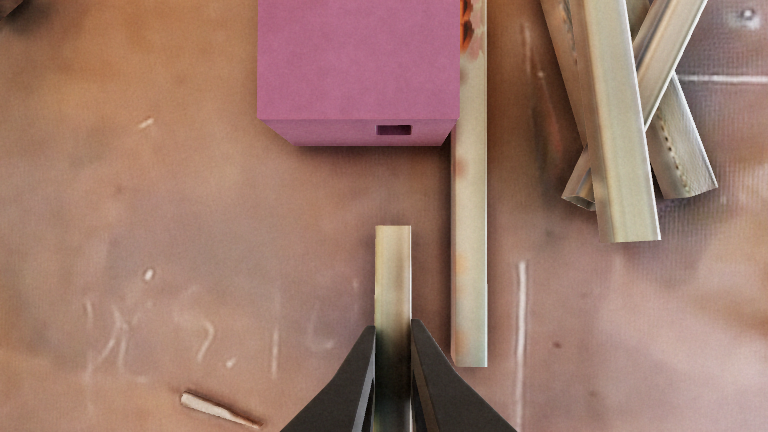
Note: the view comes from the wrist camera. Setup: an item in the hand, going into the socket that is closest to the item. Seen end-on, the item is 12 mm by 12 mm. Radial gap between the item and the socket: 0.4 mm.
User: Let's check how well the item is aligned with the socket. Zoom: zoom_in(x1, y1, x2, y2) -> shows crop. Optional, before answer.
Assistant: zoom_in(200, 70, 530, 400)
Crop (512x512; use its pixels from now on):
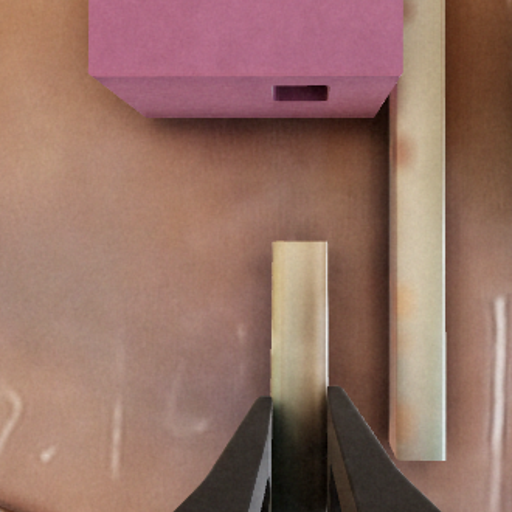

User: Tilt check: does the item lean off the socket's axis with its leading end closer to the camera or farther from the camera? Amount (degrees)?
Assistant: 8° farther

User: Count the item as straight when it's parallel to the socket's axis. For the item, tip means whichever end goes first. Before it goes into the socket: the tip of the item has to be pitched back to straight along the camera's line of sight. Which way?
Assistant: Toward the lens

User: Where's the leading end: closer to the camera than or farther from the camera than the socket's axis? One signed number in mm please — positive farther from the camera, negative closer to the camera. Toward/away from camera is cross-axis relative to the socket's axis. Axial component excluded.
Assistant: 1.8

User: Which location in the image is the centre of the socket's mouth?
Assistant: (300, 93)

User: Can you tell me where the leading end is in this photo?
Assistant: (300, 244)

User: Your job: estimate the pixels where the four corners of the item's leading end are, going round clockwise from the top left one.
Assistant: (272, 241), (328, 241), (326, 247), (275, 247)

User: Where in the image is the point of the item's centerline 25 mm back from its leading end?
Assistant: (300, 358)

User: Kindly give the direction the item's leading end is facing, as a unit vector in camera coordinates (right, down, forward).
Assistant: [0.01, -0.99, 0.15]

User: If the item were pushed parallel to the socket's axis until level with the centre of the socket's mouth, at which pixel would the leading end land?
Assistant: (301, 95)
